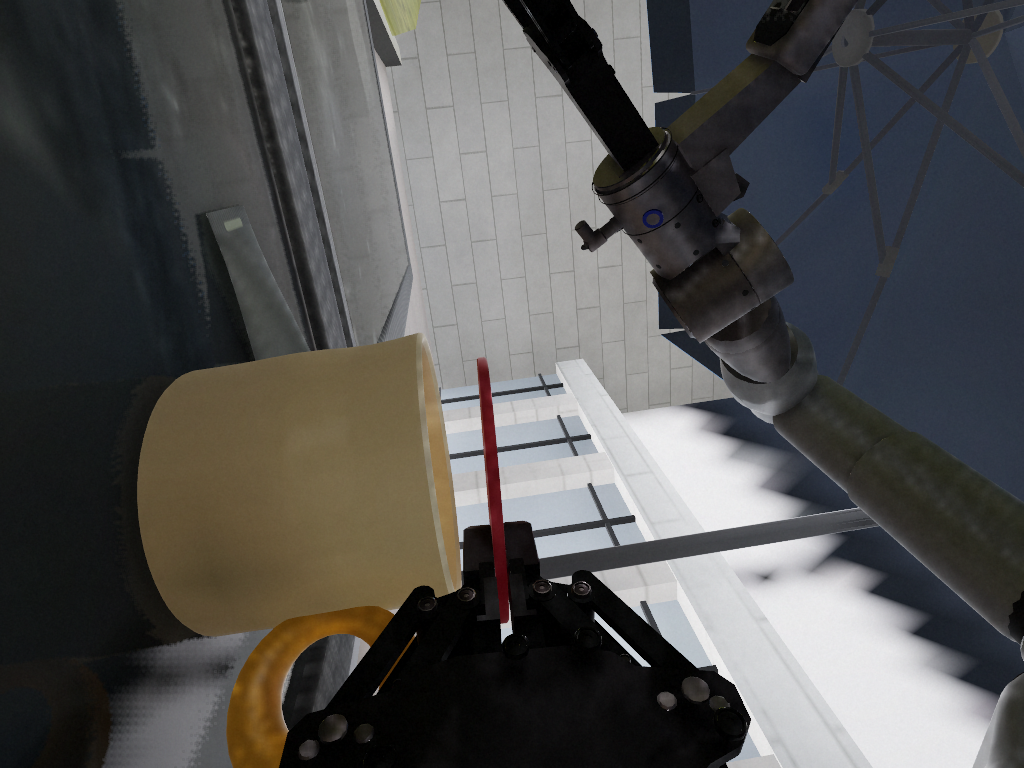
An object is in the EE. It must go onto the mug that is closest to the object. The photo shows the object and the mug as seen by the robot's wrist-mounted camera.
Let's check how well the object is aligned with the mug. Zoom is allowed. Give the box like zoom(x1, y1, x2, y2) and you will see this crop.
zoom(130, 180, 650, 700)
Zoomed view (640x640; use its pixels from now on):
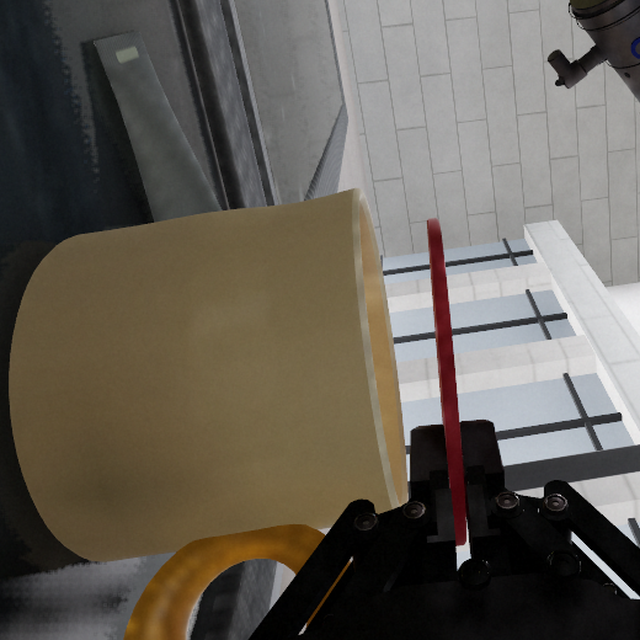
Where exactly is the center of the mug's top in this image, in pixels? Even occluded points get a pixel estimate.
(385, 349)
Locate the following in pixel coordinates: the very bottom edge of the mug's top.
(408, 519)
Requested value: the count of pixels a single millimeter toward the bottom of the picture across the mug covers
3.6
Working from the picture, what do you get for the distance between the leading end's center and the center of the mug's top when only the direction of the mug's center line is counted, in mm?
13.9 mm
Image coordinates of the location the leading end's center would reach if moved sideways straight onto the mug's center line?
(434, 342)
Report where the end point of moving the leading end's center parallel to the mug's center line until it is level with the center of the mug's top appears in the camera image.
(390, 383)
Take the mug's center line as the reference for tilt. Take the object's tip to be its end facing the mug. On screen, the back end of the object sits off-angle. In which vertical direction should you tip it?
Up
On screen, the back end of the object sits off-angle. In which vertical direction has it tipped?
Down
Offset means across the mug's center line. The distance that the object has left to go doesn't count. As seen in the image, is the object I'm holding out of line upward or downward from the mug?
downward
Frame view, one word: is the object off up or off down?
down
